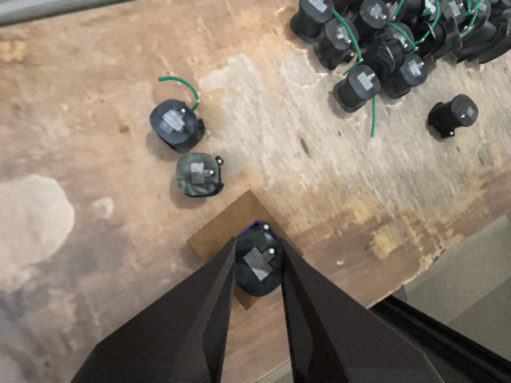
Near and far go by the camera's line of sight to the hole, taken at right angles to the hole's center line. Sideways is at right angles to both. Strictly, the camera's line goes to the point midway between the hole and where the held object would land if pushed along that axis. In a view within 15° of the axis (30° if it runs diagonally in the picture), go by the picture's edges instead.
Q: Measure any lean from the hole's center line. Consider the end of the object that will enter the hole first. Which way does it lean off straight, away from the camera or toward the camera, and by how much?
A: Away from the camera, 10°

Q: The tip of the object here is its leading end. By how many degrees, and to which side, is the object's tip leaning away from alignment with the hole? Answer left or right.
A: 6 degrees, right

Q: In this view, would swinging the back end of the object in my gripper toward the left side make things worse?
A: Yes

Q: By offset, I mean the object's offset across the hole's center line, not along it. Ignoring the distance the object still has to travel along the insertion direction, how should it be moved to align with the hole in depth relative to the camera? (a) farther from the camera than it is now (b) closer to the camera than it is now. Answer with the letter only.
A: a

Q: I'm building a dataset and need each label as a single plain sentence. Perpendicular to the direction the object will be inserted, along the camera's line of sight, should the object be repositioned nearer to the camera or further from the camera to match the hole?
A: It should be repositioned further from the camera.

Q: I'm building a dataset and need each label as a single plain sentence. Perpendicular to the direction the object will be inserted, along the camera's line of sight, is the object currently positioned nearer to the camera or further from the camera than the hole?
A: It is positioned nearer to the camera.
